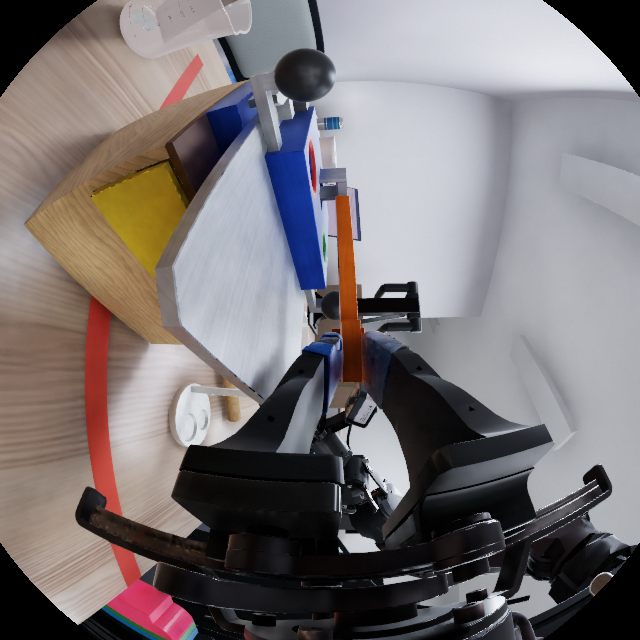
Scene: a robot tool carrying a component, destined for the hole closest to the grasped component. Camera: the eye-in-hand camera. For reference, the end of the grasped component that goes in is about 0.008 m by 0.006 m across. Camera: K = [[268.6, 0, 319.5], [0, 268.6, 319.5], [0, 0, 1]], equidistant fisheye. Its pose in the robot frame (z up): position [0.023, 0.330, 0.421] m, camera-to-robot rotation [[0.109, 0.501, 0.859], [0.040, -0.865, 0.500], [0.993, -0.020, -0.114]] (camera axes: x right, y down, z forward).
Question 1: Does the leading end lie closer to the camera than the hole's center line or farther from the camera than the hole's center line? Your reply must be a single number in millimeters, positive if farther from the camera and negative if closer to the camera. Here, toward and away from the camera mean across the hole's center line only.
2.1

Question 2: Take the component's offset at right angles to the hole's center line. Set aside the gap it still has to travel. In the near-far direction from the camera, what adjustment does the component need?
Move it nearer the camera.

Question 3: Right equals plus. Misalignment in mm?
8.9 mm

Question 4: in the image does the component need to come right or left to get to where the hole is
left

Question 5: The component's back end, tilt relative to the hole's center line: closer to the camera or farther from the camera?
Farther

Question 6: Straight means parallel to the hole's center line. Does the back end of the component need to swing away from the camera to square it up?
No

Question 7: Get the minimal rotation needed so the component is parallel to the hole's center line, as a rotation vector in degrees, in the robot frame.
[1, 0, -18]

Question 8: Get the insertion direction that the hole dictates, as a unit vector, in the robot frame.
[0.00, 1.00, 0.00]

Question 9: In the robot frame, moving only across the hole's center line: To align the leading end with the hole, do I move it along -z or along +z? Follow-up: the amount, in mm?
-z, 8.7 mm

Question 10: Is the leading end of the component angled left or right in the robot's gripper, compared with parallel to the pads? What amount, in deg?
0 degrees

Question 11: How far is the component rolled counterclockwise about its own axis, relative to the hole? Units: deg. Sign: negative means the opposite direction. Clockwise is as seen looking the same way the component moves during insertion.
-4

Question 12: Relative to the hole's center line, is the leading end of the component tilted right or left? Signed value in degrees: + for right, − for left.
-2

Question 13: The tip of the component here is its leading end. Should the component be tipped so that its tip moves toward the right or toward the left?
Its tip should move toward the right.

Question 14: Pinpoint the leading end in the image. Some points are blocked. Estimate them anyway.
(342, 197)

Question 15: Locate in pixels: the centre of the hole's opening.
(327, 190)

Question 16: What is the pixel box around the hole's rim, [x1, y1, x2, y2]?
[316, 182, 337, 197]

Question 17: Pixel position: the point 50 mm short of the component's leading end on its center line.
(346, 274)

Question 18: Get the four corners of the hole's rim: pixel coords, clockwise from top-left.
(316, 183), (336, 182), (337, 196), (318, 197)

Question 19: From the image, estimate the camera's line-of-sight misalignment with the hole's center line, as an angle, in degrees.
32 degrees

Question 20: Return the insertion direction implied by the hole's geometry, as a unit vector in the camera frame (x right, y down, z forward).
[0.04, -0.87, 0.50]

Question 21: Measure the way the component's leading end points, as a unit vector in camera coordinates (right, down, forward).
[-0.01, -0.98, 0.21]

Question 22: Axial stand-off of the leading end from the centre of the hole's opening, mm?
5.2 mm

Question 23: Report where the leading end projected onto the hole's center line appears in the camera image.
(327, 194)

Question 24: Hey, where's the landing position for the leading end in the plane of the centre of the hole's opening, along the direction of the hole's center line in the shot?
(341, 193)
